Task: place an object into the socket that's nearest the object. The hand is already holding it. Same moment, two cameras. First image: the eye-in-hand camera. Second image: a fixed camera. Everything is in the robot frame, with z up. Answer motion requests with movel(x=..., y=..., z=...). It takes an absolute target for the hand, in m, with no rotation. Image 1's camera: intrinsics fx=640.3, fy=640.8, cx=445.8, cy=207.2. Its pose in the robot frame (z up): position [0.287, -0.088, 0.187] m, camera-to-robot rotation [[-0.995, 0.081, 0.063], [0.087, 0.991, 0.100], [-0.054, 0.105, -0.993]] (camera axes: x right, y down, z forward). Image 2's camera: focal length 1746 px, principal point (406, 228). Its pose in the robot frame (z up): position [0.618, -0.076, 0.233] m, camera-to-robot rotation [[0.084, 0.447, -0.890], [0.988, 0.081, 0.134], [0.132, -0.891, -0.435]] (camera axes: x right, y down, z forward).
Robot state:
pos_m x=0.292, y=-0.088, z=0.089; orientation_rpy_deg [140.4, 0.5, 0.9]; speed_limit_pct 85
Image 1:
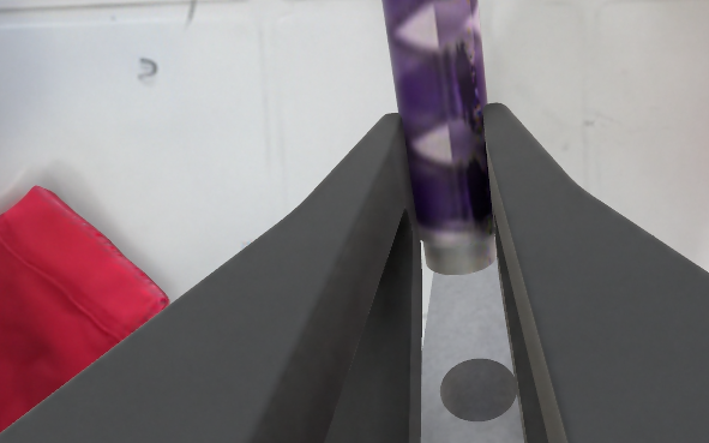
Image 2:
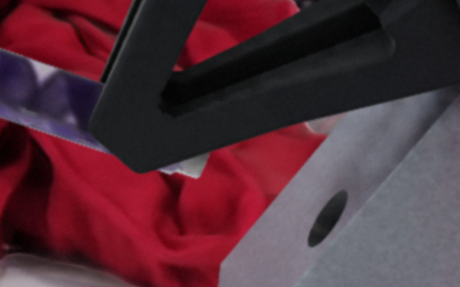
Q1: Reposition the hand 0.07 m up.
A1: movel(x=0.292, y=-0.088, z=0.159)
